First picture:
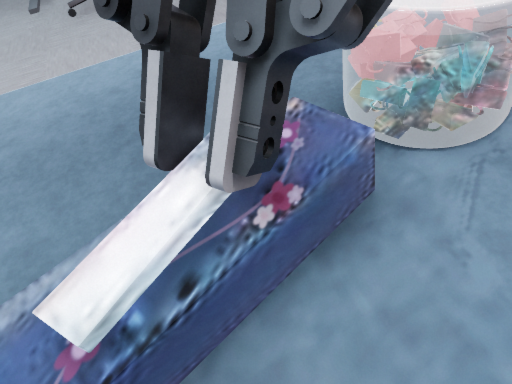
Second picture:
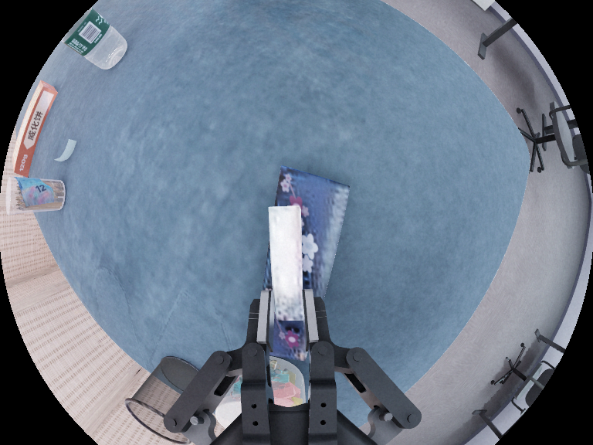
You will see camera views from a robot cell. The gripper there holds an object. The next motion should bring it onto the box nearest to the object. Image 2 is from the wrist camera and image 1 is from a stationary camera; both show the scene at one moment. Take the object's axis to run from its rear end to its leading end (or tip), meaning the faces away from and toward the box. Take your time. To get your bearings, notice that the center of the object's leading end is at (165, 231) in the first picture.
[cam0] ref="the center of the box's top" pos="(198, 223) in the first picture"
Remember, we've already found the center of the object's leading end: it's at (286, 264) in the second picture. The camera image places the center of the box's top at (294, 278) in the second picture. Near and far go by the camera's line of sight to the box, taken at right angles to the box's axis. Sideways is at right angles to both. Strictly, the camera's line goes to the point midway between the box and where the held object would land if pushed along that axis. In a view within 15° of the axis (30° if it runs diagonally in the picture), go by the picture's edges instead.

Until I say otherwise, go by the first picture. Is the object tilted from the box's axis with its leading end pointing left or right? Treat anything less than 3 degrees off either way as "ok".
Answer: ok
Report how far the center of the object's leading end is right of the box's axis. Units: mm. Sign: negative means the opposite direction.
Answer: -11.2
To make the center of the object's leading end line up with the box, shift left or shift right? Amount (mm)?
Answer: 11.2 mm right
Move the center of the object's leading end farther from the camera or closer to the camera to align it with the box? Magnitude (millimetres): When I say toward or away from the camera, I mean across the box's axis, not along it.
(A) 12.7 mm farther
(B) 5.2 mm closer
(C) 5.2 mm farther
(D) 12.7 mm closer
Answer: A
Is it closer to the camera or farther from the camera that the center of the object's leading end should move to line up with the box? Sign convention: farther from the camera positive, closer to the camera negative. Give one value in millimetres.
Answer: 12.7
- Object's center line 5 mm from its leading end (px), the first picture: (160, 220)
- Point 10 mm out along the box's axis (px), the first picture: (191, 205)
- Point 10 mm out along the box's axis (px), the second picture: (294, 283)
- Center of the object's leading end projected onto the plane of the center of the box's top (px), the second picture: (287, 258)
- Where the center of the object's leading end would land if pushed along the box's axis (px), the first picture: (181, 260)
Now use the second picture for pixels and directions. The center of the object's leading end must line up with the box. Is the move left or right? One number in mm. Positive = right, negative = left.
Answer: 6.4
